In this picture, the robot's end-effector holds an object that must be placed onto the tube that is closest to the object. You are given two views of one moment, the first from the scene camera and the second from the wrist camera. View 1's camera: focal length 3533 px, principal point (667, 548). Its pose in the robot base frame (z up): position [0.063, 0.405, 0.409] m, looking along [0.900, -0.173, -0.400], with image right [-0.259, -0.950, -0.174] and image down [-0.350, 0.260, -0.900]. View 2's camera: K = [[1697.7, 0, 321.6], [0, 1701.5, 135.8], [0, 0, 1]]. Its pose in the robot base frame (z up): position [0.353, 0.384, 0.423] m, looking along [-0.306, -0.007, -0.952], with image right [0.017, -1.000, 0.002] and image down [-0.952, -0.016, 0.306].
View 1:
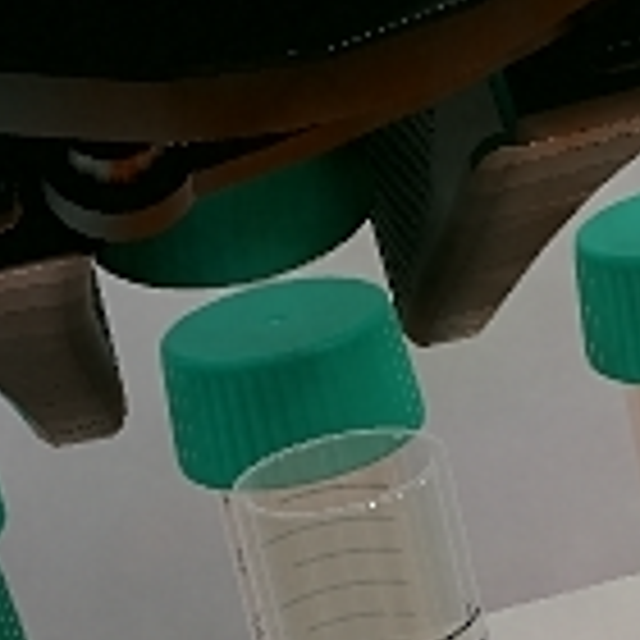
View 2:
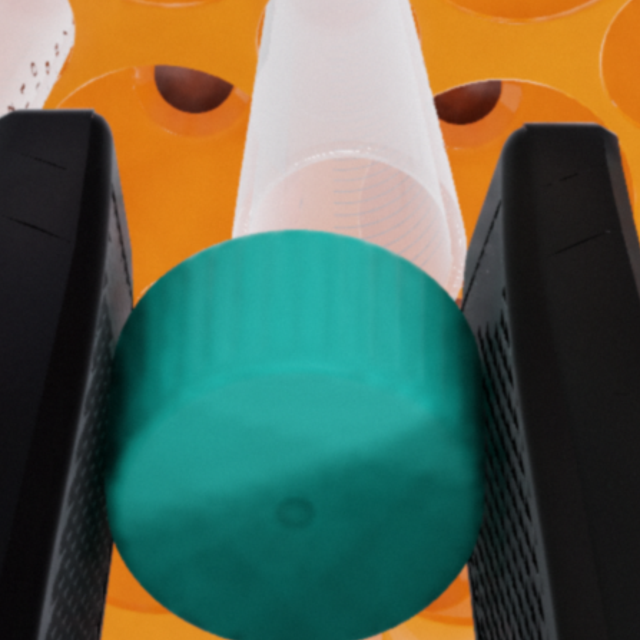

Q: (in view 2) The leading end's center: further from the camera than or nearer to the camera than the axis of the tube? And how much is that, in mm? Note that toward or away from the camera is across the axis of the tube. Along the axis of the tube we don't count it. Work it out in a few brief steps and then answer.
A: View 2: leading end at (297, 384), tube at (348, 254)
View 1: leading end at (231, 216), tube at (338, 471)
Let g be the gap along the axis, d the offset away from view 2's camera, and s the offset to the right in view 2
s ≈ -3.3 mm
In view 2 it looks 7.3 mm out along the axis: 0.37 g + 0.93 d + 0.04 s = 7.3
In view 1 it looks 19.7 mm out along the axis: 0.93 g - 0.36 d + 0.04 s = 19.7
Solving: g = 21.2 mm, d = -0.4 mm
Final answer: nearer, 0.4 mm
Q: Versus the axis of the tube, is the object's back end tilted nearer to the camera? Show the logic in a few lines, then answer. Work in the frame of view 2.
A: If it were straight, the object would be seen about 26° from end-on
It's seen about 37° from end-on
Its back end leans 37 - 26 = 11° further from the camera, so its leading end points nearer to the camera
Final answer: no
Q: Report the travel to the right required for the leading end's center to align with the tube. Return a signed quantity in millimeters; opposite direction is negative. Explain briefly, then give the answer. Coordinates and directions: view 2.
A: Leading end at (297, 384), tube at (348, 254)
Gap along the axis ≈ 21.1 mm
Pushed straight on, it lands at (300, 249)
Its miss has a component of 48.0 px to the left
Scale that way ≈ 14.35 px/mm
Offset = 48.0 / 14.35 = 3.3 mm
Final answer: 3.3
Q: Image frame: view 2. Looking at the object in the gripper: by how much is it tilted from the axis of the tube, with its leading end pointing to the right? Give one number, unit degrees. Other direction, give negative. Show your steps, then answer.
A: Leading end at (297, 384)
10 mm back along its center line: (295, 500)
If it were straight, that would be at (294, 469)
The difference has a component of 0.3 px to the right
At about 19.09 px/mm, that's 0.3 / 19.09 = 0.0 mm
Its back end leans asin(0.0 / 10) = 0° that way
Final answer: 0
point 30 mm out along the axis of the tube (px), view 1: (250, 89)
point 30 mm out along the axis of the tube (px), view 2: (358, 466)
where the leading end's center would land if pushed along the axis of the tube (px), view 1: (294, 481)
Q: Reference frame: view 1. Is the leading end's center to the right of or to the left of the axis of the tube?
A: left
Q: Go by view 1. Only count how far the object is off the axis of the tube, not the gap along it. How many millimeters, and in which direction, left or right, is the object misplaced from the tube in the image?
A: 3.4 mm, left
